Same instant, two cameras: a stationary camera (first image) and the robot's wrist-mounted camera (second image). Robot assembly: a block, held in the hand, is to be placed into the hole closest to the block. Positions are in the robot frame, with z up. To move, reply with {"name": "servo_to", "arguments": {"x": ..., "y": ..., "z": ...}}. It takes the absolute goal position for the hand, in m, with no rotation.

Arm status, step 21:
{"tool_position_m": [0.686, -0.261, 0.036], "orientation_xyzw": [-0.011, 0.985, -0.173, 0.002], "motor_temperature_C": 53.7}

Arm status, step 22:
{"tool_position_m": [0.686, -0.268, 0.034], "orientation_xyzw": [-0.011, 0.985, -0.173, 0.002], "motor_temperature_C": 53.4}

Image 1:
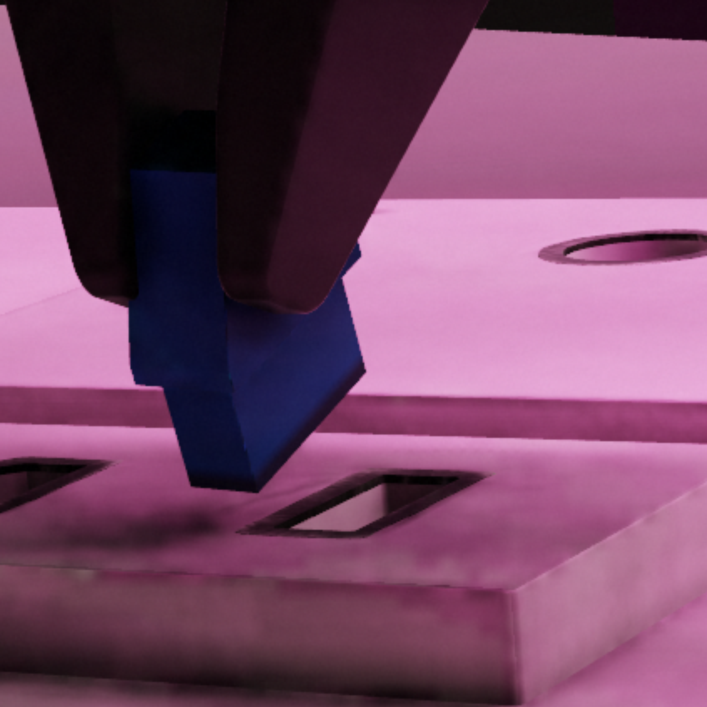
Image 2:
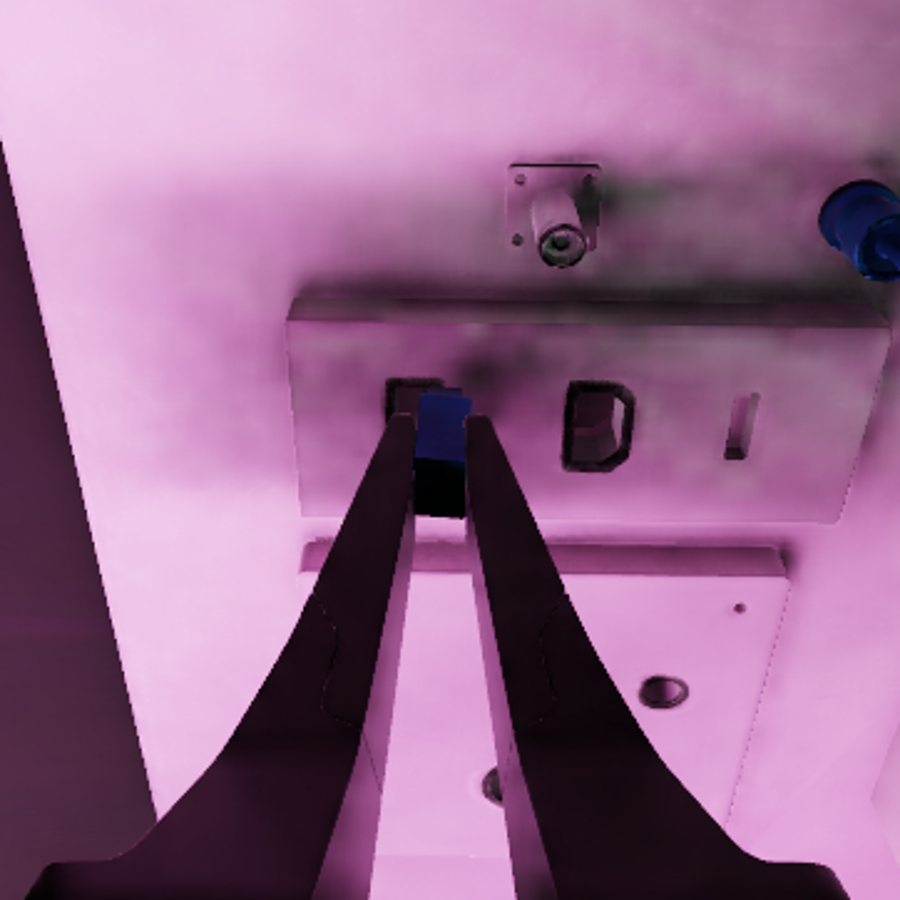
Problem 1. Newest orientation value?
[-0.011, 0.985, -0.173, 0.002]
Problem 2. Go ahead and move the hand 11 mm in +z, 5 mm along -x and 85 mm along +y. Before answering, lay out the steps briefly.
Now at [0.686, -0.268, 0.034]
Move by [-0.005, 0.085, 0.011]
x: 0.686 - 0.005 = 0.681
y: -0.268 + 0.085 = -0.183
z: 0.034 + 0.011 = 0.045
Answer: {"name": "servo_to", "arguments": {"x": 0.681, "y": -0.183, "z": 0.045}}
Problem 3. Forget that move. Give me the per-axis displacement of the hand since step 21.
[0.000, -0.007, -0.002]
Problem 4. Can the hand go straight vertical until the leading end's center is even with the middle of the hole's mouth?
{"name": "servo_to", "arguments": {"x": 0.686, "y": -0.268, "z": 0.027}}
